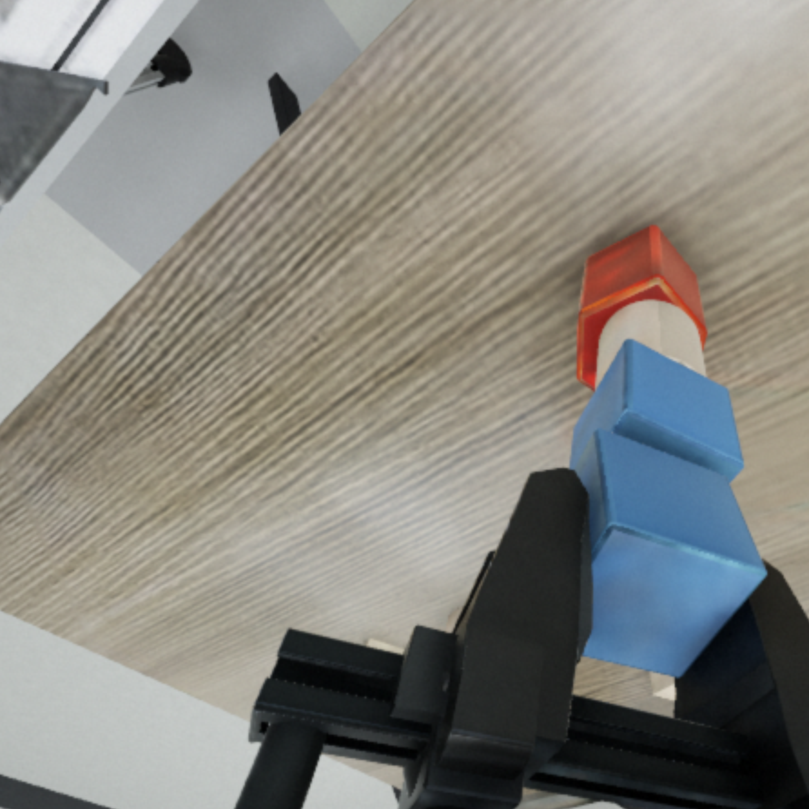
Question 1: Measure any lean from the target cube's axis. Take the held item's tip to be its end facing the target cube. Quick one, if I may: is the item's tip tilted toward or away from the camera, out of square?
Away
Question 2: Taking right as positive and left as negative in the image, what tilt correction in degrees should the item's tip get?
7°
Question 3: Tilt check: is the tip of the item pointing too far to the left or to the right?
left
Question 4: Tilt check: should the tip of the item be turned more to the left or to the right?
right
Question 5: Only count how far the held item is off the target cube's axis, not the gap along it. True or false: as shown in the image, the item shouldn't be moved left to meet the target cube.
True
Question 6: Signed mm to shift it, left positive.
-4.5 mm
